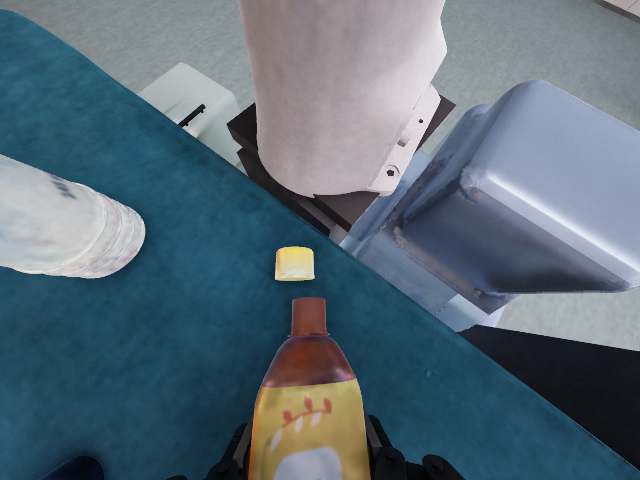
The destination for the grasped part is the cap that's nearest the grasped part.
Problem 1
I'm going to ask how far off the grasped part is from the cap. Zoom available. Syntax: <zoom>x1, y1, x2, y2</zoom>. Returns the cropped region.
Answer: <zoom>230, 200, 460, 430</zoom>
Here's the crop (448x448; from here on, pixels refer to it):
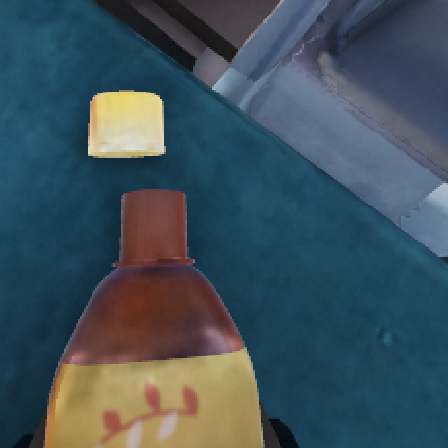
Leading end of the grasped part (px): [153, 195]
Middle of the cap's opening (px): [126, 153]
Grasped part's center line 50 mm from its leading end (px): [156, 348]
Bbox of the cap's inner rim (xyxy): [93, 150, 158, 156]
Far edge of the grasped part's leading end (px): [152, 200]
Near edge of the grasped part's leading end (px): [154, 188]
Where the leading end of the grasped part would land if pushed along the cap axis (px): [153, 152]
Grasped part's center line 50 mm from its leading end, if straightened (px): [156, 340]

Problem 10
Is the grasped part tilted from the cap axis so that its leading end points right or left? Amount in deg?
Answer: 0 deg

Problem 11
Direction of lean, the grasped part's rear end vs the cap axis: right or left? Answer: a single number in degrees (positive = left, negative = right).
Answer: 0

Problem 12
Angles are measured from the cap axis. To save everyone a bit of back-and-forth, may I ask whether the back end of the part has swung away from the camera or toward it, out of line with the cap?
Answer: Toward
